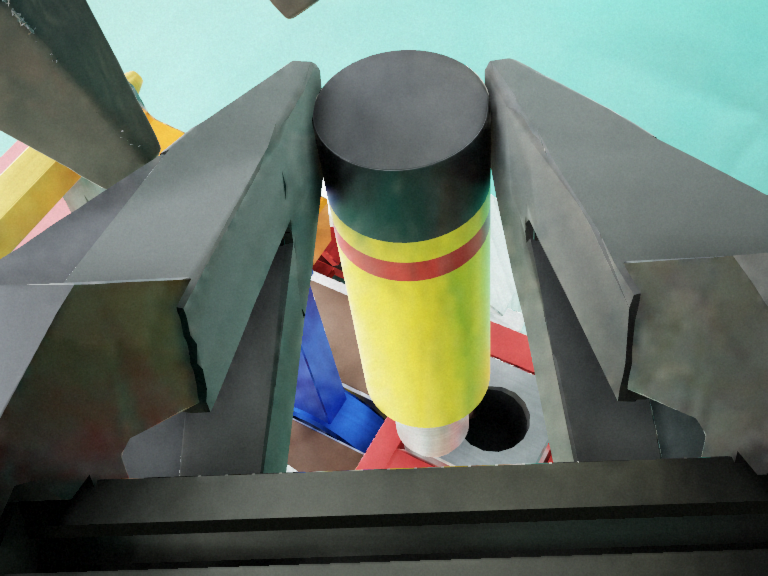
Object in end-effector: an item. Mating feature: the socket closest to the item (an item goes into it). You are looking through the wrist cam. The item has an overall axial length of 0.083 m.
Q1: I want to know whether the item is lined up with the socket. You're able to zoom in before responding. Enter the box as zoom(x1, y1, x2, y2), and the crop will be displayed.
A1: zoom(320, 240, 610, 530)
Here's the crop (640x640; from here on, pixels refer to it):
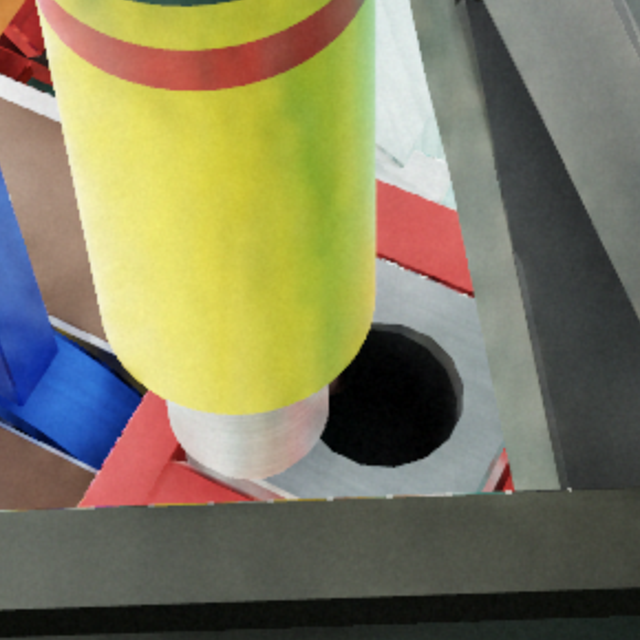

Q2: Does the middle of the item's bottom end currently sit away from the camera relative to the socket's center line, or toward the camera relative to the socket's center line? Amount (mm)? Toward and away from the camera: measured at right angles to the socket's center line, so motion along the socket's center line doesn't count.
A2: toward, 5 mm

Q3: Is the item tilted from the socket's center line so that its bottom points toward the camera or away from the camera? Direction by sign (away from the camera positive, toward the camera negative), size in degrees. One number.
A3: -3

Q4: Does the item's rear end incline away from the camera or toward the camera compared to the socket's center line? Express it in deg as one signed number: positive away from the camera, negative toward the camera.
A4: 3

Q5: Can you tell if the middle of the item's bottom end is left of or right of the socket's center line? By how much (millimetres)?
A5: left, 12 mm

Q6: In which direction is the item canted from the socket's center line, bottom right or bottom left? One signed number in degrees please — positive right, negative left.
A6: -1
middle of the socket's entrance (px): (382, 393)
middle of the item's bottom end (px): (250, 420)
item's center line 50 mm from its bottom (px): (214, 70)
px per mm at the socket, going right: 10.9
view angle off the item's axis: 28 deg
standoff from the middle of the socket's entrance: 7 mm
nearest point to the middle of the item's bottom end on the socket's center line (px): (381, 359)
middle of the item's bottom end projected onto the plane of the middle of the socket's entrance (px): (255, 452)
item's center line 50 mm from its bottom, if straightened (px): (200, 99)
